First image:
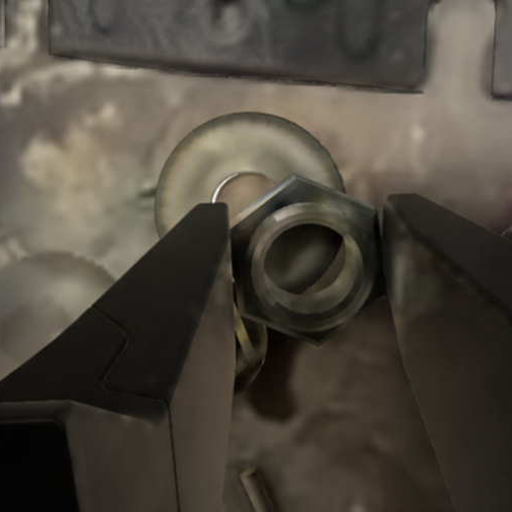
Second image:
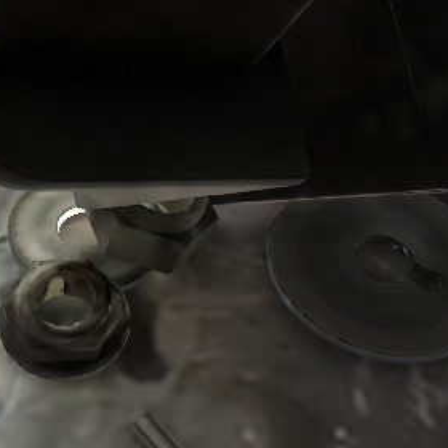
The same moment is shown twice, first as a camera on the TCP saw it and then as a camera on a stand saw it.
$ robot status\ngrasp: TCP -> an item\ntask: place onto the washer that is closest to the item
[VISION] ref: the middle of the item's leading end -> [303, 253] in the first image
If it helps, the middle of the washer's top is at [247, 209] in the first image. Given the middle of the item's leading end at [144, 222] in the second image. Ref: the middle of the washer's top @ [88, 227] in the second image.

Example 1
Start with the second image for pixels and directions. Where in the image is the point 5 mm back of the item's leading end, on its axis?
[152, 204]
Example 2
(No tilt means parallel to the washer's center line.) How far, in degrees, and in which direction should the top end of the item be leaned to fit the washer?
12° to the left
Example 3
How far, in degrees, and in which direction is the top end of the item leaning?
12° to the right
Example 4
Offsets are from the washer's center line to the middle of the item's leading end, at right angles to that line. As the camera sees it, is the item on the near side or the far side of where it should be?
the near side
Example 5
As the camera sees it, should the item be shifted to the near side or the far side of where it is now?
the far side
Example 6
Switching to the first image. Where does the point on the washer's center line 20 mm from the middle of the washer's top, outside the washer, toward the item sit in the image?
[219, 224]
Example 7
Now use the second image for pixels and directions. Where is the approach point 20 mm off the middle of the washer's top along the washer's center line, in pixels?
[90, 145]
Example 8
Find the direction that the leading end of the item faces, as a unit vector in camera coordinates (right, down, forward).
[-0.29, 0.58, 0.76]
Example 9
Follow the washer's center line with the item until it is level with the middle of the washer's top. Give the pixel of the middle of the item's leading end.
[142, 242]
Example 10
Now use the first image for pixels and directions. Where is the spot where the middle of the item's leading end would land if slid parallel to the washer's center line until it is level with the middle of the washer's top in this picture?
[307, 248]
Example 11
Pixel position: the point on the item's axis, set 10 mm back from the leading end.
[310, 269]
